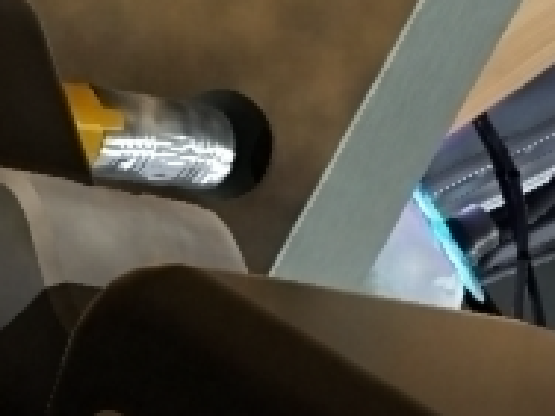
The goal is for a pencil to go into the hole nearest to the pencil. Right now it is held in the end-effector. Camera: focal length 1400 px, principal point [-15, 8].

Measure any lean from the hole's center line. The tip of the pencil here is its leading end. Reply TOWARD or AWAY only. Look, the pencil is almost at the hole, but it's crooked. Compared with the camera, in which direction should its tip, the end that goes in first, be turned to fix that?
AWAY
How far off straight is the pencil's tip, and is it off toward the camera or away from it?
19°, toward the camera
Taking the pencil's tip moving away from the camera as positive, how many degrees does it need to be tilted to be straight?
19°
